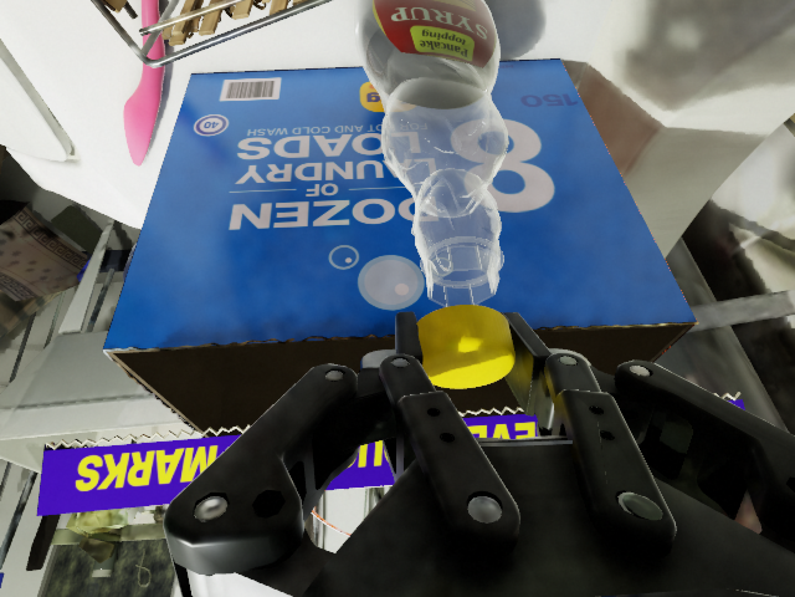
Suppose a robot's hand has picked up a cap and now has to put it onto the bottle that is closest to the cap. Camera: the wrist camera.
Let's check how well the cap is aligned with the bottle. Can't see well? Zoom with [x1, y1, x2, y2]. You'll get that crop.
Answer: [350, 150, 580, 380]
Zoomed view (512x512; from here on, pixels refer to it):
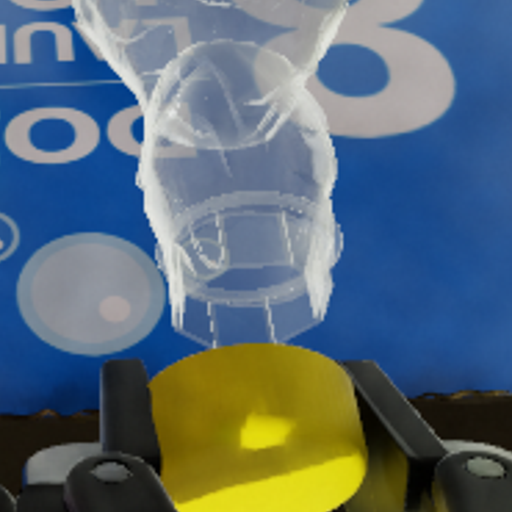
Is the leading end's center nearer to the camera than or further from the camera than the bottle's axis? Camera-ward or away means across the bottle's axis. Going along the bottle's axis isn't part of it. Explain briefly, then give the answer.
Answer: Leading end at (244, 402), bottle at (251, 309)
Gap along the axis ≈ 24.2 mm
Pushed straight on, it lands at (226, 283)
Its miss has a component of 29.2 px nearer to the camera
Scale that way ≈ 3.11 px/mm
Offset = 29.2 / 3.11 = 9.4 mm
Answer: nearer
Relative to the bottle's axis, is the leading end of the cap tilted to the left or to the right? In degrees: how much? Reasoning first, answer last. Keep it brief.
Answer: Leading end at (244, 402)
10 mm back along its center line: (252, 455)
If it were straight, that would be at (253, 456)
The difference has a component of 0.1 px to the left
At about 6.34 px/mm, that's 0.1 / 6.34 = 0.0 mm
Its tail end leans asin(0.0 / 10) = 0° that way
Answer: 0 degrees
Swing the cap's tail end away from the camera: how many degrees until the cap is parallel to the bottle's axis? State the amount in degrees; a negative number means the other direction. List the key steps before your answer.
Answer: Leading end at (244, 402)
10 mm back along its center line: (252, 455)
If it were straight, that would be at (253, 456)
The difference has a component of 1.6 px nearer to the camera
At about 2.72 px/mm, that's 1.6 / 2.72 = 0.6 mm
Its tail end leans asin(0.6 / 10) = 3° that way, so its leading end points further from the camera
Answer: 3
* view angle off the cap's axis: 58 degrees
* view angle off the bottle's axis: 56 degrees
